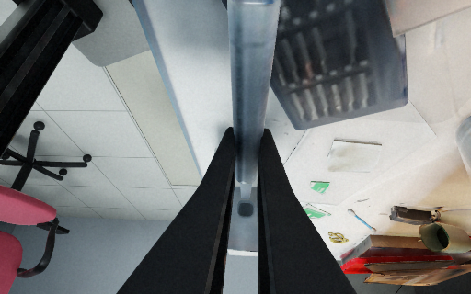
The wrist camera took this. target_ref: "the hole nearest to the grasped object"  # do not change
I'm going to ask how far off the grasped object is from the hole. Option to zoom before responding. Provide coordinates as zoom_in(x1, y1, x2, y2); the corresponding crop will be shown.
zoom_in(190, 140, 290, 240)
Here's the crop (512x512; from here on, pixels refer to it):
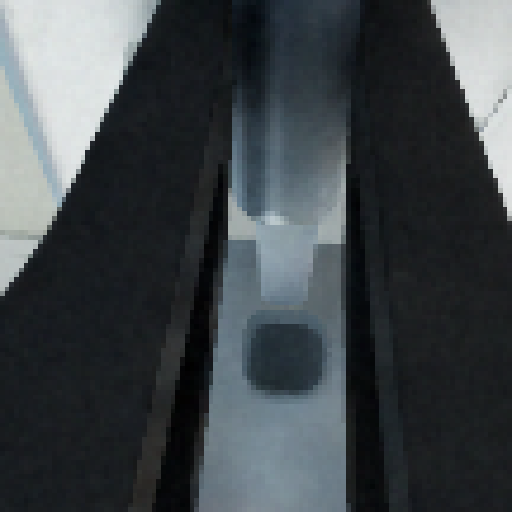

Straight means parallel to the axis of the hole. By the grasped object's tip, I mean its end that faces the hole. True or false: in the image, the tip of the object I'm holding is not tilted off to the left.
False

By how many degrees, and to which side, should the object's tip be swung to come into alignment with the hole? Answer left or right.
1.6 degrees, right

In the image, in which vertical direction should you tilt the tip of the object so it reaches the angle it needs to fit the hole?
Up

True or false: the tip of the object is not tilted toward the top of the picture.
True

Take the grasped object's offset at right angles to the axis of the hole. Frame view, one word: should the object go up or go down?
down

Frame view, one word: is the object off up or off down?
up
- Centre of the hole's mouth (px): (283, 350)
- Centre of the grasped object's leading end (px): (284, 284)
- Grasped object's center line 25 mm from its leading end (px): (288, 203)
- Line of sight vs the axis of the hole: 6.4 deg
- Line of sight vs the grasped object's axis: 18.6 deg
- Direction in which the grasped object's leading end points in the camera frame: [0.02, 0.47, 0.88]

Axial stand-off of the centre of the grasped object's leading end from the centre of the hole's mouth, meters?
Unclear from nearly end-on: about 0.001 to 0.021 m. A side view would help.
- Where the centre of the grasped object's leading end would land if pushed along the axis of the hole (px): (285, 300)
